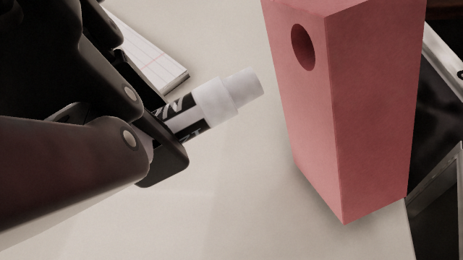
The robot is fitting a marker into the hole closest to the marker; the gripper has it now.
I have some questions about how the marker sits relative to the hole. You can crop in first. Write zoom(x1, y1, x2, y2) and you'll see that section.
zoom(140, 0, 380, 240)
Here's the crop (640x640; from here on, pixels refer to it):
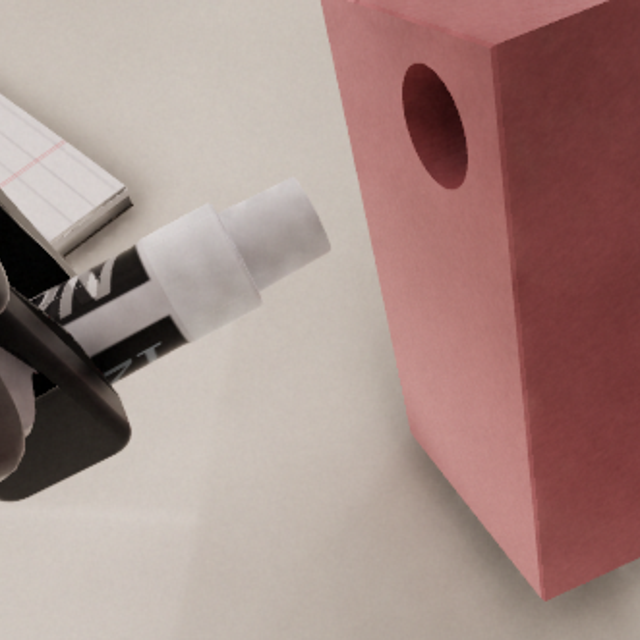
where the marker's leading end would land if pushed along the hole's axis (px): [429, 166]
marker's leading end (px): [311, 214]
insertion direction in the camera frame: [0.92, -0.38, 0.09]
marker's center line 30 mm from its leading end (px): [129, 311]

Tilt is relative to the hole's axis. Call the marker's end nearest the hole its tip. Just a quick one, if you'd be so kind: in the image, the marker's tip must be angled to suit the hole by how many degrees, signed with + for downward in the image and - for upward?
+6°

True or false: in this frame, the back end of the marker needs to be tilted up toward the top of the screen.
True
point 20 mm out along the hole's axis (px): [301, 180]

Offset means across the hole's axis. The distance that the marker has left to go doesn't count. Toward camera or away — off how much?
5.7 mm away from the camera.

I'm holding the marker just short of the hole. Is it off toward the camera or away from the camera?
It's off away from the camera.

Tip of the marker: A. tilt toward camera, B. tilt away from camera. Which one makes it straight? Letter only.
B

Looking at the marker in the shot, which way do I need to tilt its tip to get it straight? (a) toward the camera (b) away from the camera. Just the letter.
b
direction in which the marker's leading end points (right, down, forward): [0.88, -0.47, -0.04]
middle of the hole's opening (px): [433, 128]
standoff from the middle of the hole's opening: 19.0 mm
